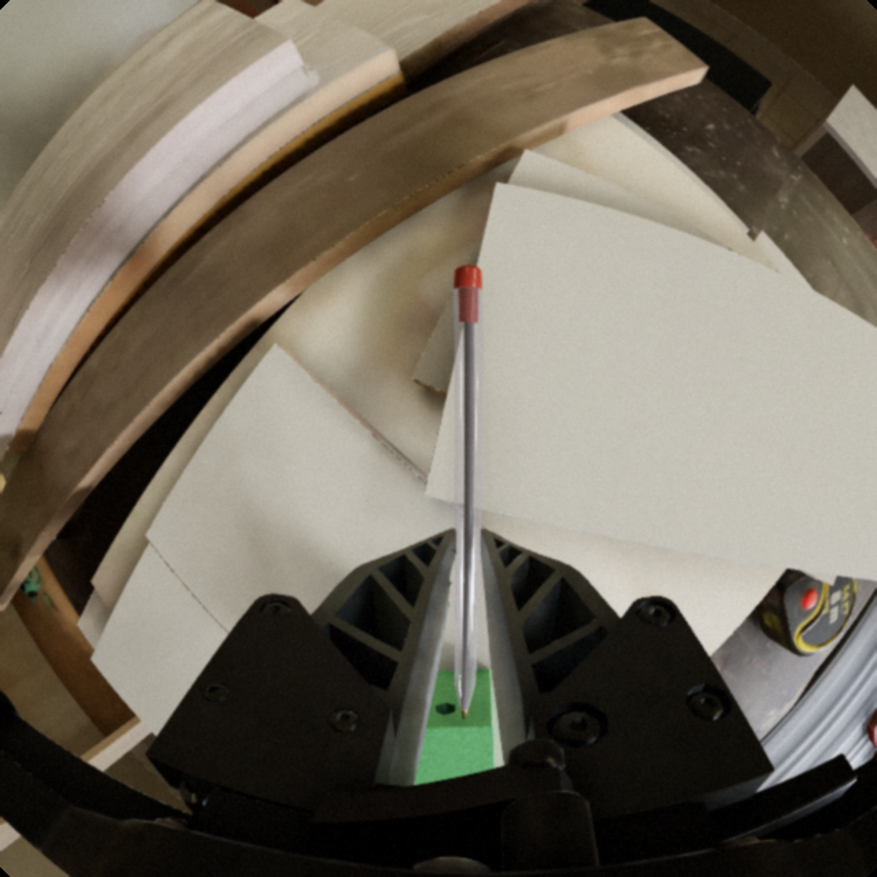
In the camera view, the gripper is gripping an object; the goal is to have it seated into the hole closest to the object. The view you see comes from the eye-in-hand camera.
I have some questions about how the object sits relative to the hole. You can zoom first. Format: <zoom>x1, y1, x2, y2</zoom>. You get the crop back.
<zoom>390, 640, 530, 780</zoom>
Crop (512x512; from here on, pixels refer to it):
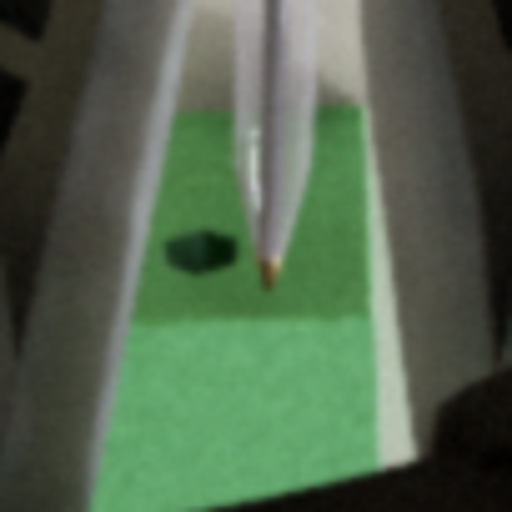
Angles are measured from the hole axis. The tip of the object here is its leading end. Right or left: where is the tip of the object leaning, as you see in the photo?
left
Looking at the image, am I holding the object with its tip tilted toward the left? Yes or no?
Yes
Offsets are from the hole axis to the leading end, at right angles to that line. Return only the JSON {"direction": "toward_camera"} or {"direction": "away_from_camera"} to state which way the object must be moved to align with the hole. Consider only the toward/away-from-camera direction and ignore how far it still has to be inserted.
{"direction": "away_from_camera"}
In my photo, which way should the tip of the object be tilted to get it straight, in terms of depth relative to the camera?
Toward the camera
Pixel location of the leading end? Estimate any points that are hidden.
(268, 290)
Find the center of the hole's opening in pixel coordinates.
(200, 251)
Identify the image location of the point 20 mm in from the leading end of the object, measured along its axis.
(273, 150)
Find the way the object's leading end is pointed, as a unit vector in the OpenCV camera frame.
[0.01, 0.98, 0.19]
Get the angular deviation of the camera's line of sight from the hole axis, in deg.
55
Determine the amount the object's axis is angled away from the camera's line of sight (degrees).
41
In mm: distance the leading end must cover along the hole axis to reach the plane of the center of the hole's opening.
0.6 mm
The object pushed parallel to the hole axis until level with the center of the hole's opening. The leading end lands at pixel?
(268, 295)
